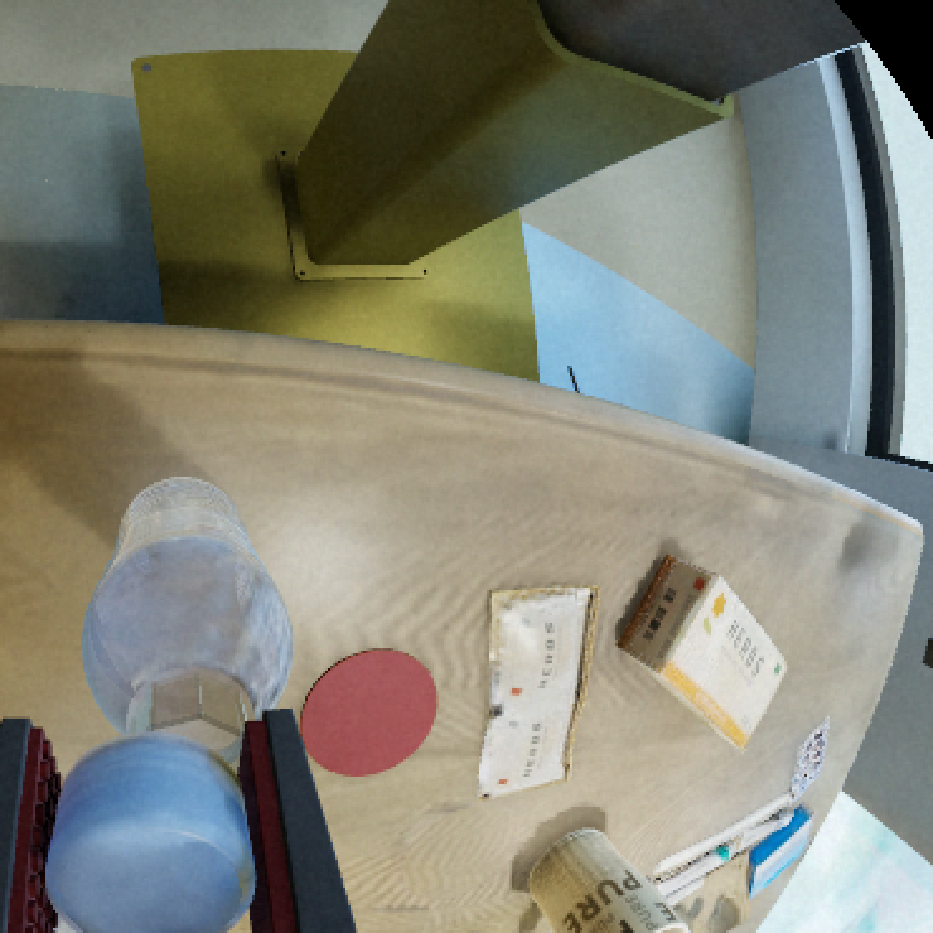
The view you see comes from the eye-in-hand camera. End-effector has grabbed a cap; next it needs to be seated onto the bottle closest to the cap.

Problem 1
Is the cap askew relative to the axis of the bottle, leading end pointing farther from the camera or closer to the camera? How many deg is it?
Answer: 0°
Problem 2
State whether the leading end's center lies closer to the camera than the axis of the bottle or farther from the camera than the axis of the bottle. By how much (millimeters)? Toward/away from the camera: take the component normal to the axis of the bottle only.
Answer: closer, 2.5 mm
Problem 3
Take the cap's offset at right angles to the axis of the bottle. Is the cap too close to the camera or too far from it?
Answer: Too close
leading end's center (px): [151, 805]
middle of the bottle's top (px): [192, 770]
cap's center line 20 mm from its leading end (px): [150, 886]
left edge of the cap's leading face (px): [60, 804]
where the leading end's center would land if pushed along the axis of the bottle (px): [153, 760]
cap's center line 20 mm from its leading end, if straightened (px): [148, 886]
